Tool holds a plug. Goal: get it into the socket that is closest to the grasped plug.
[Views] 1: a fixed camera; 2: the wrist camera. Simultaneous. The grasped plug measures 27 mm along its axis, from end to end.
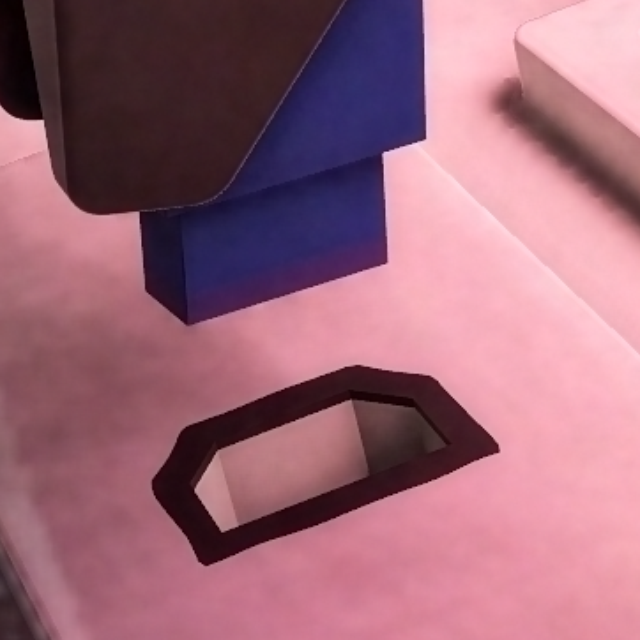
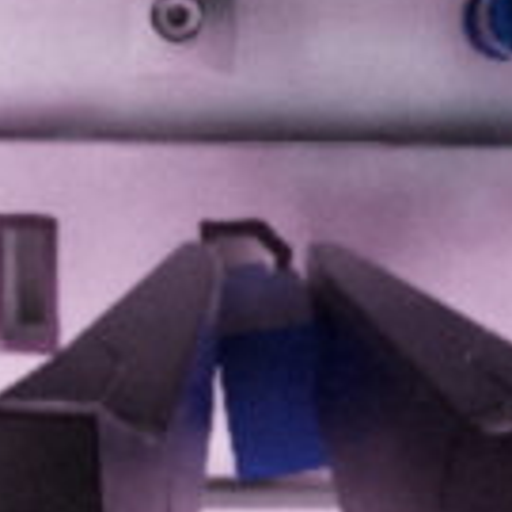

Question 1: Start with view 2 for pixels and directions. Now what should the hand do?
Tilt the plug's back end 2° left and 11° up in the image, pivoting on its leading end. Move the plug 2 mm left. Then slide it straight in.

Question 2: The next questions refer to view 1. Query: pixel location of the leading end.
(258, 271)

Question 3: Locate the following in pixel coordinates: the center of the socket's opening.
(308, 450)

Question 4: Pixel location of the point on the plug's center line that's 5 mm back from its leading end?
(255, 211)

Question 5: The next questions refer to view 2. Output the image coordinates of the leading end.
(257, 314)

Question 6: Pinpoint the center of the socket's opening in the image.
(244, 290)

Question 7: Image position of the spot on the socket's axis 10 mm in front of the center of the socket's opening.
(245, 304)

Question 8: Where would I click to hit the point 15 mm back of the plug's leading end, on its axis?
(266, 361)

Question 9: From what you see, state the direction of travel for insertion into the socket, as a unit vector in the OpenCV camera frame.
[0.03, 0.01, 1.00]

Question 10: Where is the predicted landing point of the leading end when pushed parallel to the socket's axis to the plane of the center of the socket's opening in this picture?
(253, 291)

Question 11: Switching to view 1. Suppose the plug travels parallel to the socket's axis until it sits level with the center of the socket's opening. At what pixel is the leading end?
(301, 438)
